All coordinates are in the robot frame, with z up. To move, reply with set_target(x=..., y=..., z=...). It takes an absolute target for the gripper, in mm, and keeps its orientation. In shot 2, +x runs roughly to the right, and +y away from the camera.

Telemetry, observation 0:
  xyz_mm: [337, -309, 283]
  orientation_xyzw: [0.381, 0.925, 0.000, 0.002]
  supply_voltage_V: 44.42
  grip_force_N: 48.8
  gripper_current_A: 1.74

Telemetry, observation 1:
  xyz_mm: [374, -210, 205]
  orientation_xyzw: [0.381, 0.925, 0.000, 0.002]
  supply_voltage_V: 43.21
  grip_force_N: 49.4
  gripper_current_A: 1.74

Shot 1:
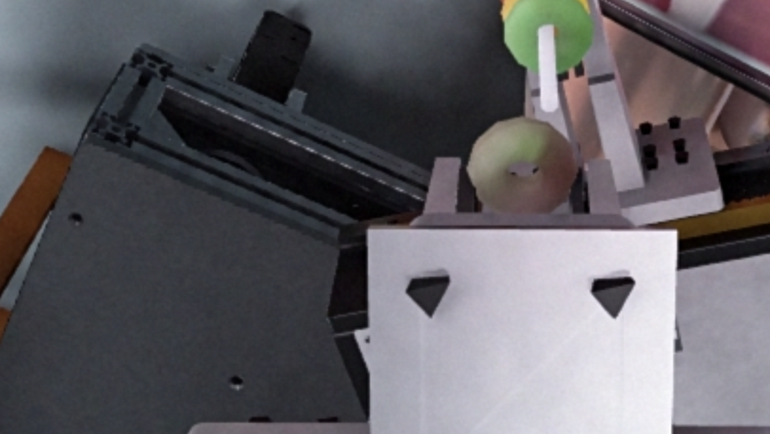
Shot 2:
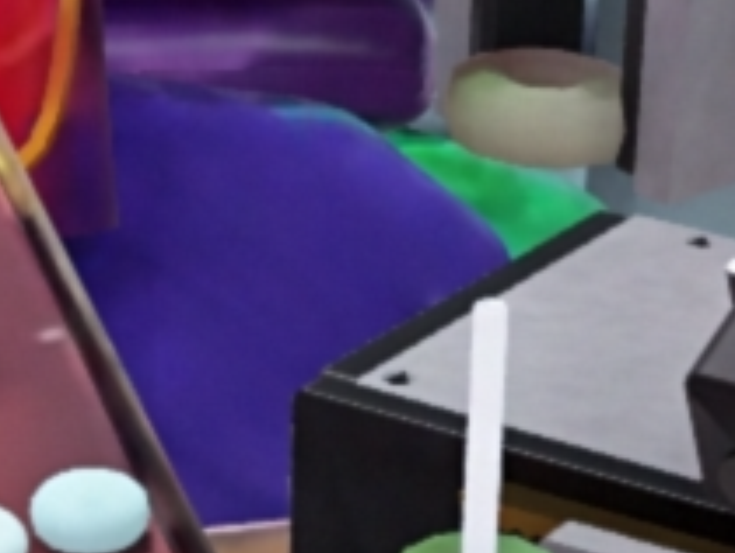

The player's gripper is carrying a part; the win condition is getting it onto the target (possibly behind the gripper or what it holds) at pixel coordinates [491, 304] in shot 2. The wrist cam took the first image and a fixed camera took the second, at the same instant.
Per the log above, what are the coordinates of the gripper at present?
[374, -210, 205]
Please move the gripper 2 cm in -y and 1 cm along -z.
set_target(x=374, y=-230, z=195)
